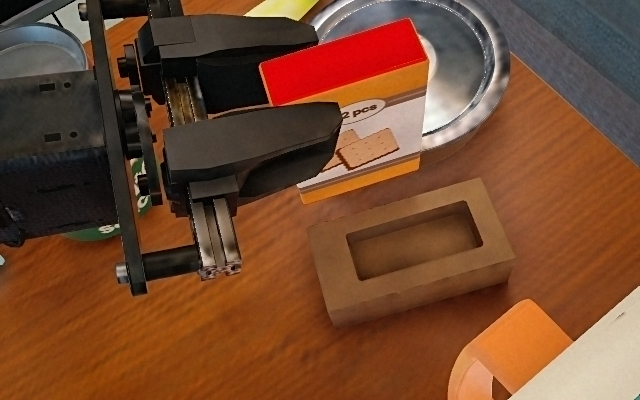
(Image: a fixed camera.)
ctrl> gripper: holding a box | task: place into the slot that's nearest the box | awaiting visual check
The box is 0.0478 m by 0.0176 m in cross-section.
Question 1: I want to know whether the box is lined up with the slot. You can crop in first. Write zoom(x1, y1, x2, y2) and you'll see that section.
zoom(170, 10, 510, 350)
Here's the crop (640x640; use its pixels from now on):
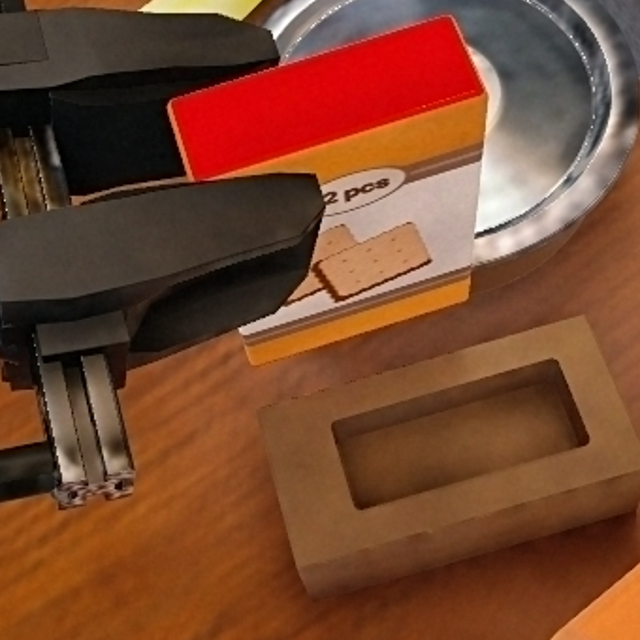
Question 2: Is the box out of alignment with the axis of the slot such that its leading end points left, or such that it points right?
Left
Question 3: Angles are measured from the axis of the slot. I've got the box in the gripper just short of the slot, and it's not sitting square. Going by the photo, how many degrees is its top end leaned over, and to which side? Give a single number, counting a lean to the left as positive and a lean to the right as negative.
-2°
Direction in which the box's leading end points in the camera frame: [0.10, 0.39, 0.92]
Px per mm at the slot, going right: 4.7
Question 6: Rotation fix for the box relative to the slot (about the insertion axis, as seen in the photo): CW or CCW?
CW
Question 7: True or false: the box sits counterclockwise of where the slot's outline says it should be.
True.
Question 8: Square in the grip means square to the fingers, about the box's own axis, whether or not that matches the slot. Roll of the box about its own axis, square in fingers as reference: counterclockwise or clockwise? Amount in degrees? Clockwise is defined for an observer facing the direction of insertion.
Counterclockwise, 1°
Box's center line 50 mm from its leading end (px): (334, 175)
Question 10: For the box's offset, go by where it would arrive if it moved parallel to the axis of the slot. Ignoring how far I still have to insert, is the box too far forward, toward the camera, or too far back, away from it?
It's too far back.
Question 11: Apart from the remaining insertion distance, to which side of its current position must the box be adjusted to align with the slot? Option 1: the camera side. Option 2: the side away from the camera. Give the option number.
1
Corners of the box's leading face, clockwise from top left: (230, 298), (441, 233), (469, 302), (252, 370)
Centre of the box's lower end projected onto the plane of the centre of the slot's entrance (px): (355, 337)
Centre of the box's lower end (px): (348, 300)
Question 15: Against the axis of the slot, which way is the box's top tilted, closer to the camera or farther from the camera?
Closer
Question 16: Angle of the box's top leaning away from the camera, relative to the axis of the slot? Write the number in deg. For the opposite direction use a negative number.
-4
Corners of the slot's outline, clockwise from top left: (329, 422), (556, 356), (592, 443), (355, 511)
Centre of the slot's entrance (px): (457, 432)
